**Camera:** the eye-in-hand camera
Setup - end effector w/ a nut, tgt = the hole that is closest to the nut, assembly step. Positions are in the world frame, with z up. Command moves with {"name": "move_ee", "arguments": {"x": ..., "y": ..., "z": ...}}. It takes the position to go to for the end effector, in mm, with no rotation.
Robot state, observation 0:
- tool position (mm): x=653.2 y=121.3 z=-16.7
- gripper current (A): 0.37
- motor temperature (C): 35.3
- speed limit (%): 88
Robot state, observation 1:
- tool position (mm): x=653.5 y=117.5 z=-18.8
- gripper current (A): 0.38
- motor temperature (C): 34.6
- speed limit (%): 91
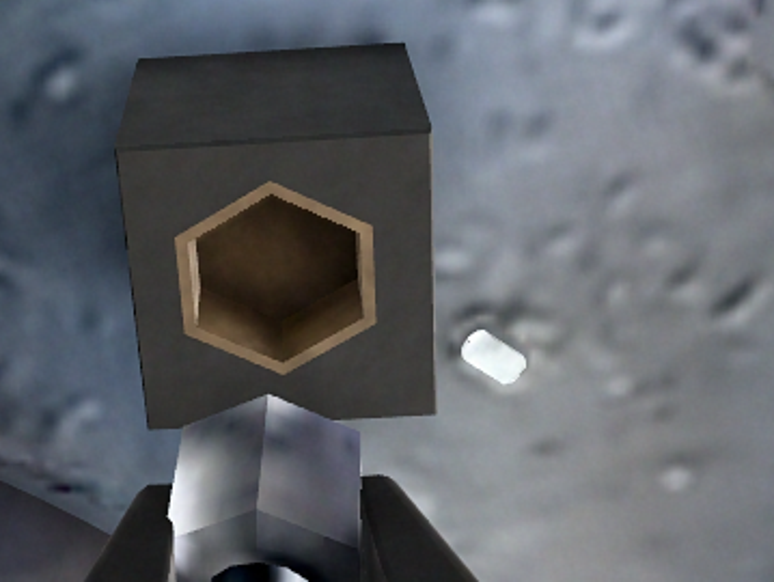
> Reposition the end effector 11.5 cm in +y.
{"name": "move_ee", "arguments": {"x": 653.5, "y": 232.5, "z": -18.8}}
